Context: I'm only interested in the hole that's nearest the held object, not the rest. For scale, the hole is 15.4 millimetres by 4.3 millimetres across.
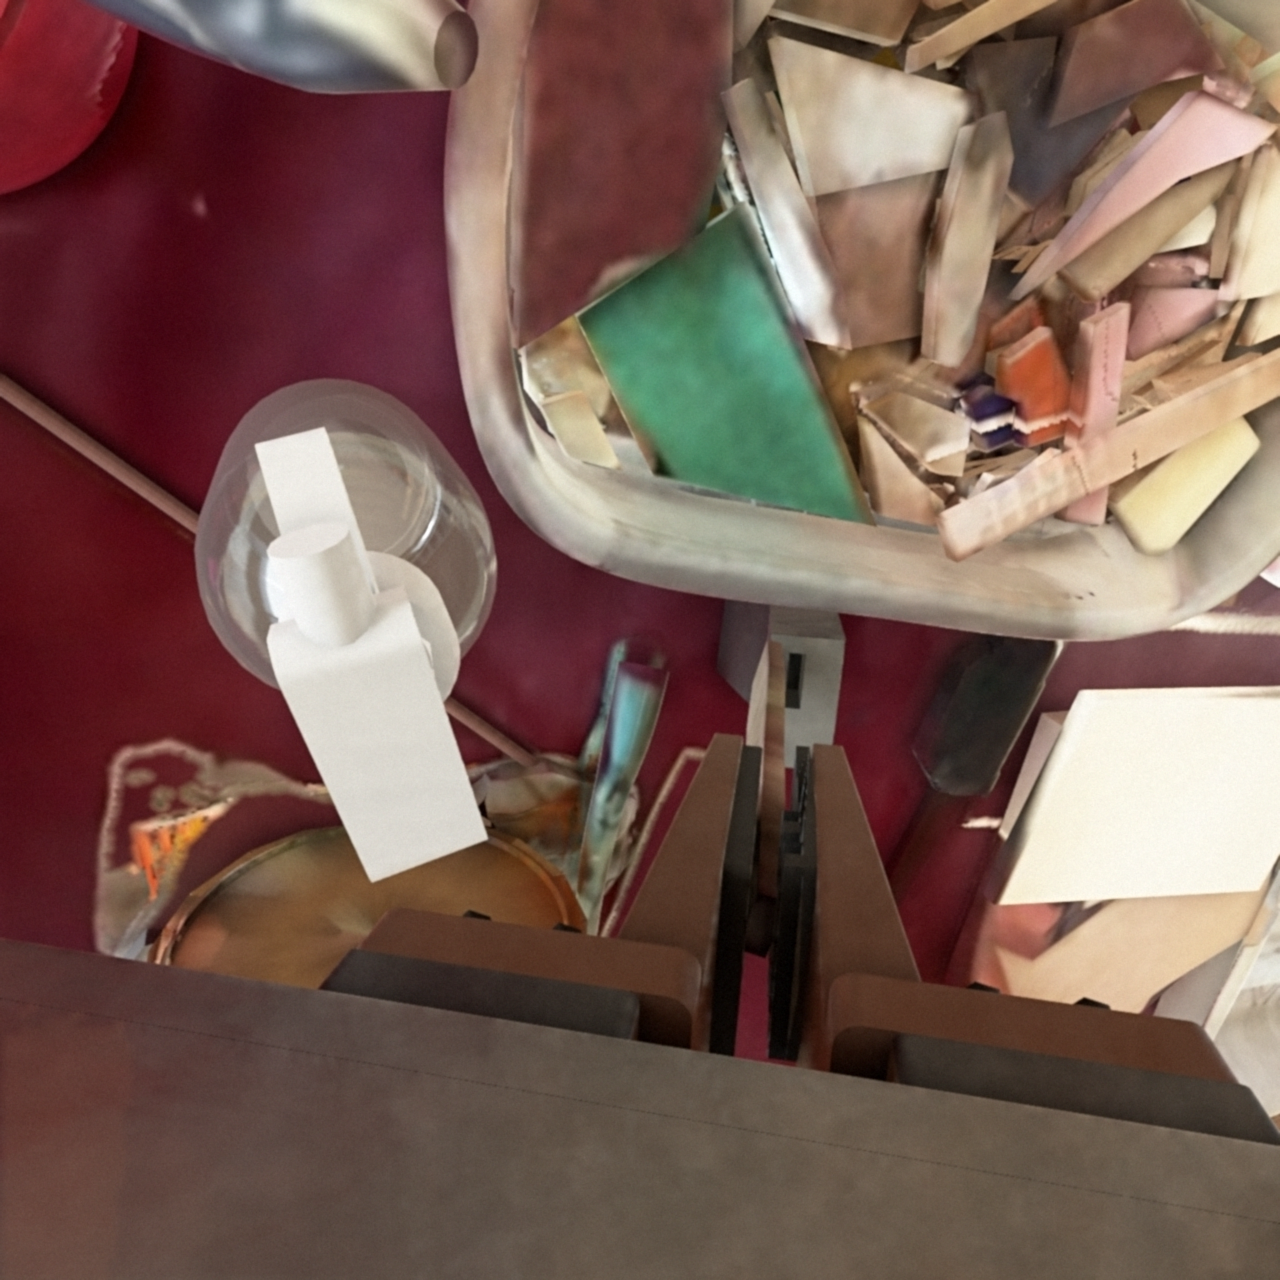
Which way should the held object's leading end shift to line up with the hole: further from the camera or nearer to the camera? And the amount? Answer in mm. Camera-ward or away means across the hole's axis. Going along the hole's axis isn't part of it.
Further, 7.1 mm
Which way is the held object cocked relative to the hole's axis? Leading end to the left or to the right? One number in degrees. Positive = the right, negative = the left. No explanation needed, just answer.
0
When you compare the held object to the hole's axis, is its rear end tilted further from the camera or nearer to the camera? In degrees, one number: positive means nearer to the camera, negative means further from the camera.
1
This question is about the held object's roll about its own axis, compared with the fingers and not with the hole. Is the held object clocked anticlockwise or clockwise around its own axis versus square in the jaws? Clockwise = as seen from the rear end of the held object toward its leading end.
Clockwise
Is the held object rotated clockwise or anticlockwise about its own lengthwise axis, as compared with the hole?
Clockwise
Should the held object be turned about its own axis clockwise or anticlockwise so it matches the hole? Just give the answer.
Anticlockwise
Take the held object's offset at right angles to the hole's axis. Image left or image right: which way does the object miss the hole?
Image left
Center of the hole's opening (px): [794, 681]
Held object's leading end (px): [767, 663]
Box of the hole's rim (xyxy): [783, 652, 806, 709]
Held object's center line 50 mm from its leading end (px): [765, 734]
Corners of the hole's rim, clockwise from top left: [789, 652], [806, 654], [800, 709], [783, 707]
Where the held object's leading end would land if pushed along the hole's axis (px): [767, 655]
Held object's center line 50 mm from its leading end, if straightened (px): [765, 738]
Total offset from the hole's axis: 10.0 mm
